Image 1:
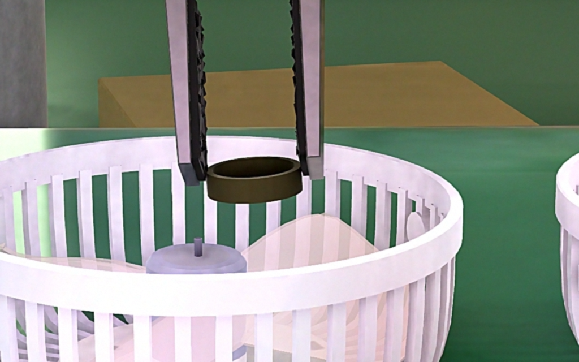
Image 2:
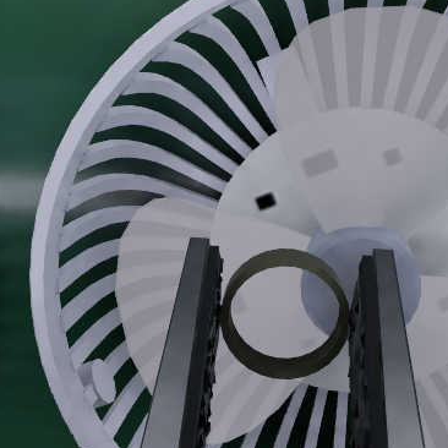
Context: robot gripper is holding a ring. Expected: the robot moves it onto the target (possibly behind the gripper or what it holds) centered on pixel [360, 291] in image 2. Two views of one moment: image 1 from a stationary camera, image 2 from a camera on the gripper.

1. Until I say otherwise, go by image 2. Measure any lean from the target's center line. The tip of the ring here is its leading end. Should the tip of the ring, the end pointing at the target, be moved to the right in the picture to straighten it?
Yes
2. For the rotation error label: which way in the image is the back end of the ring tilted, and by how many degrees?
Right, 3.7°
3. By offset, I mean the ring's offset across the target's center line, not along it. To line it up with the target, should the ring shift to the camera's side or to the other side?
the other side
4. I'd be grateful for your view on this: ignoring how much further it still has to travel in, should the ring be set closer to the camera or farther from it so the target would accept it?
farther
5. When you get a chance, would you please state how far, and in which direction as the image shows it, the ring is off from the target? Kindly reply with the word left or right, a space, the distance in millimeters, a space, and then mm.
left 18 mm
